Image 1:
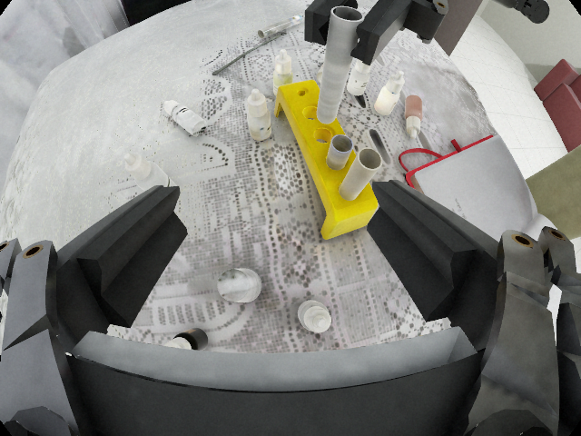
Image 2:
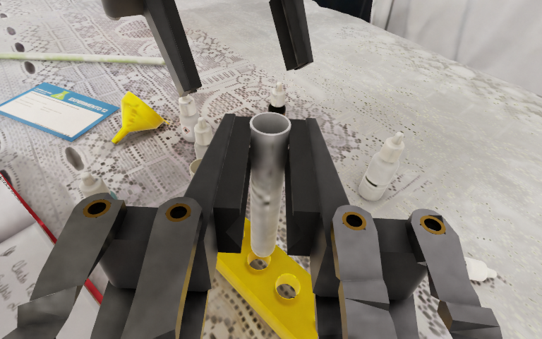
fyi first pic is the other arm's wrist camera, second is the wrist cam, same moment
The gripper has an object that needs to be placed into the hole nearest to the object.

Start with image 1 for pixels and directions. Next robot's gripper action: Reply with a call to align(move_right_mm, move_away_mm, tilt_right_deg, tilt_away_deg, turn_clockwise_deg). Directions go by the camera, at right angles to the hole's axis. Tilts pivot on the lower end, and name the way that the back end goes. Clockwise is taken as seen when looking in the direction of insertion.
align(1.4, -3.0, 0, 4, 0)
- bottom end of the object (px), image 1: (325, 118)
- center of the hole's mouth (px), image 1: (323, 135)
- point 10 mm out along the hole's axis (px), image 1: (324, 128)
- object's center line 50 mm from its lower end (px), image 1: (334, 75)
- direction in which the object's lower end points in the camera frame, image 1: [0.00, 0.21, 0.98]
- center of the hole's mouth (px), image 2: (259, 258)
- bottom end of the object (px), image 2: (262, 249)
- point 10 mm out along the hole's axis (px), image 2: (259, 252)
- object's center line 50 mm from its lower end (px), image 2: (265, 199)
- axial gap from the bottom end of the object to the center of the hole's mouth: 19.7 mm
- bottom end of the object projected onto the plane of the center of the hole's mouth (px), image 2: (261, 262)
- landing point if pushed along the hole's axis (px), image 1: (322, 132)
